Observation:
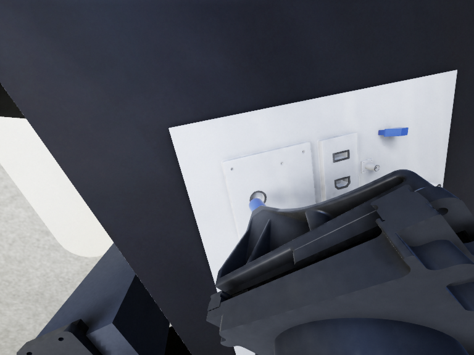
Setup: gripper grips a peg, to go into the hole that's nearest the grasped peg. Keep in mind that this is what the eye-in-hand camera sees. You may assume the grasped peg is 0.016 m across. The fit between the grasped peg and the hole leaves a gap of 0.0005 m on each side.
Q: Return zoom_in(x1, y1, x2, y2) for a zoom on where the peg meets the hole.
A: zoom_in(190, 160, 290, 260)
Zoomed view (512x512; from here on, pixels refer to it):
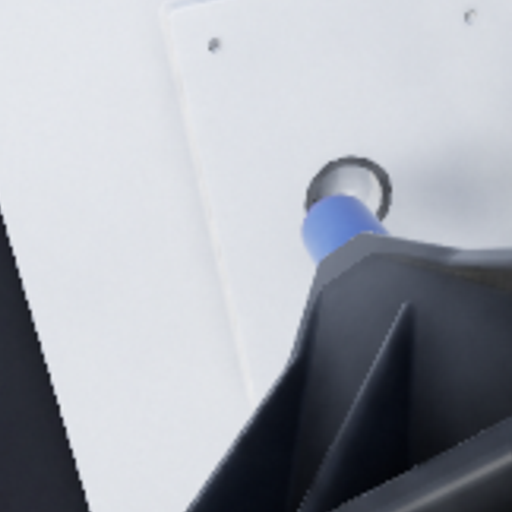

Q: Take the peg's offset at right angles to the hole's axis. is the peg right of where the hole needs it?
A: no

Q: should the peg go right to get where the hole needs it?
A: yes

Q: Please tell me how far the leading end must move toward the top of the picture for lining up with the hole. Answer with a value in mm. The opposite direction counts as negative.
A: -4.2

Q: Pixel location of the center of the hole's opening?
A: (348, 199)

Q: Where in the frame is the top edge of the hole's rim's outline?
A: (349, 165)

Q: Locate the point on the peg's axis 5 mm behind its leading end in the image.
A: (343, 238)

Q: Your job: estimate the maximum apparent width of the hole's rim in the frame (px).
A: 71

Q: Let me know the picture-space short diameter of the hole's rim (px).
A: 64

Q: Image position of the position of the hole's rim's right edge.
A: (382, 197)

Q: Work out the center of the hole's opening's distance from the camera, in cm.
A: 22.5 cm

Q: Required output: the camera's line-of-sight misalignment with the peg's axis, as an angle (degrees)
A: 27

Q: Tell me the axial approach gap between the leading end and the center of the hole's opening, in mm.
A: 26.9

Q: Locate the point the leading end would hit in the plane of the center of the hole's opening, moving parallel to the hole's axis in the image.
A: (305, 186)

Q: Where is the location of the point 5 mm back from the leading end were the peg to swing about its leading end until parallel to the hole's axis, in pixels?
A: (344, 238)

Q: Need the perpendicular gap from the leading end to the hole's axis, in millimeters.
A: 11.5
